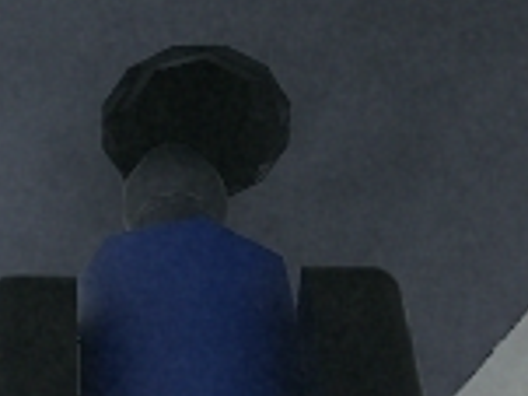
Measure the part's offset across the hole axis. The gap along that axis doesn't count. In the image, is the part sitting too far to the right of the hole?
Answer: No
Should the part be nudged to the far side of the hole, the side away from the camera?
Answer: No
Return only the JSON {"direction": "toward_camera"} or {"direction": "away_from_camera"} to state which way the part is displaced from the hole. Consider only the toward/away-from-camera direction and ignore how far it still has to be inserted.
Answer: {"direction": "away_from_camera"}
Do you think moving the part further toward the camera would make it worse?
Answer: No
